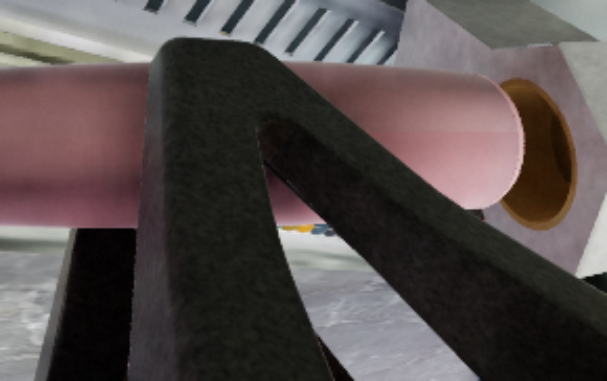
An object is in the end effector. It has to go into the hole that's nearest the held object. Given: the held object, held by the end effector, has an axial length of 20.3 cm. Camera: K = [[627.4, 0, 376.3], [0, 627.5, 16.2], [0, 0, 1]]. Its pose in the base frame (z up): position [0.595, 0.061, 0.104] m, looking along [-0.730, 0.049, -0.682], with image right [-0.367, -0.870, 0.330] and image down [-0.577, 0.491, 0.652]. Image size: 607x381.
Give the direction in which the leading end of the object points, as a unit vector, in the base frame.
[-0.82, -0.53, -0.21]
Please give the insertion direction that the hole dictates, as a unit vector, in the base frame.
[-0.65, -0.76, 0.00]
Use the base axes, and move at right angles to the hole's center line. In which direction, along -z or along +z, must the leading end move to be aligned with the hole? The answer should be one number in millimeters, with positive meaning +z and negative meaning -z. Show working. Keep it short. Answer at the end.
Move down in the image ≈ 4.6 mm, along [-0.44, 0.37, 0.82]
Move farther from the camera ≈ 0.3 mm, along [-0.62, 0.53, -0.58]
z: 4.6 × 0.82 + 0.3 × -0.58 = 3.6 mm
So: +3.6
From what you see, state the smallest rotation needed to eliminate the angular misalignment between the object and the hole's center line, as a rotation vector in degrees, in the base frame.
[-9, 8, 17]
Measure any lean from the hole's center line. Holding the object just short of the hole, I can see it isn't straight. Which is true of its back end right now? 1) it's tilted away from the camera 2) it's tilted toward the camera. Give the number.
2
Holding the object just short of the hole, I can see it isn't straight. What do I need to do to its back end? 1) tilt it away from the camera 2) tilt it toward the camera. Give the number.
1
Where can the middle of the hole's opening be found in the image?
[524, 152]
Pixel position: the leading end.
[470, 136]
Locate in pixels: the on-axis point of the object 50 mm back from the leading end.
[277, 153]
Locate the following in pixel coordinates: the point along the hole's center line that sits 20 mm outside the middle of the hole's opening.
[445, 161]
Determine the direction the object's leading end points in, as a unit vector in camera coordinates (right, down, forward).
[0.69, 0.08, 0.72]
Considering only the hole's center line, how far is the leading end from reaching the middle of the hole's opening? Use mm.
13.2 mm
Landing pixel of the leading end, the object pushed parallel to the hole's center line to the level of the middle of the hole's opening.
[521, 130]
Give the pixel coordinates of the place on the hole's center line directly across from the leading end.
[473, 158]
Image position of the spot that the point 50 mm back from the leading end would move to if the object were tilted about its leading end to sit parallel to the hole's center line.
[230, 160]
